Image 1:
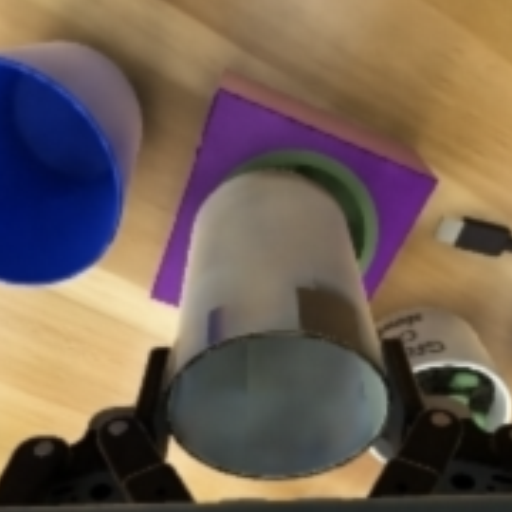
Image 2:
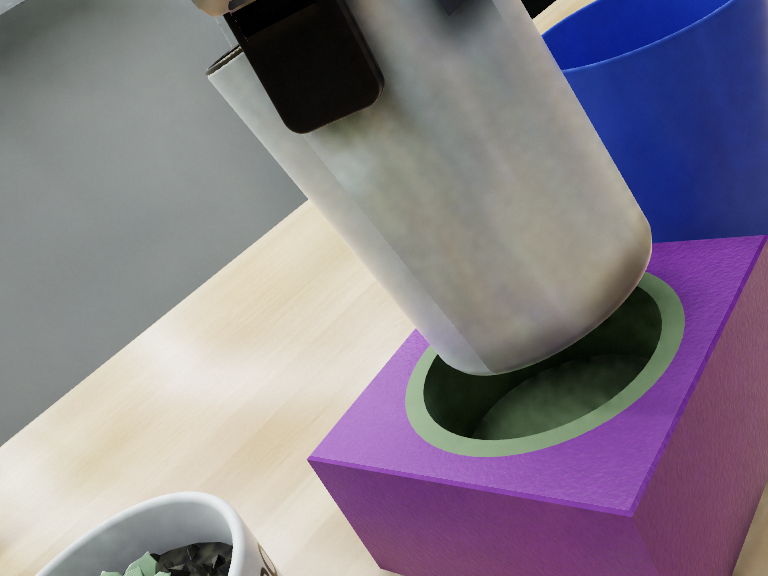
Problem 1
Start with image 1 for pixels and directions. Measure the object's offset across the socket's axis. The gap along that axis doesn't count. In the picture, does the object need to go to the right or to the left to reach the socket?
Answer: It needs to go to the right.
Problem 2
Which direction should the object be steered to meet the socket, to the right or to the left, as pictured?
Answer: It should be steered to the right.
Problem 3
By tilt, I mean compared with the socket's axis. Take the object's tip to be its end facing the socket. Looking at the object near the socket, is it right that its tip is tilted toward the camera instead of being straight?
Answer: Yes
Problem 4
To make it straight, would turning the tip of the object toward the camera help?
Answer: No
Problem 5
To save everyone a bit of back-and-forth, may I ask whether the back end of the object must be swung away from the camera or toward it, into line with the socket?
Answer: Toward
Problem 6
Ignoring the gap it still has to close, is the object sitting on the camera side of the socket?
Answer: Yes
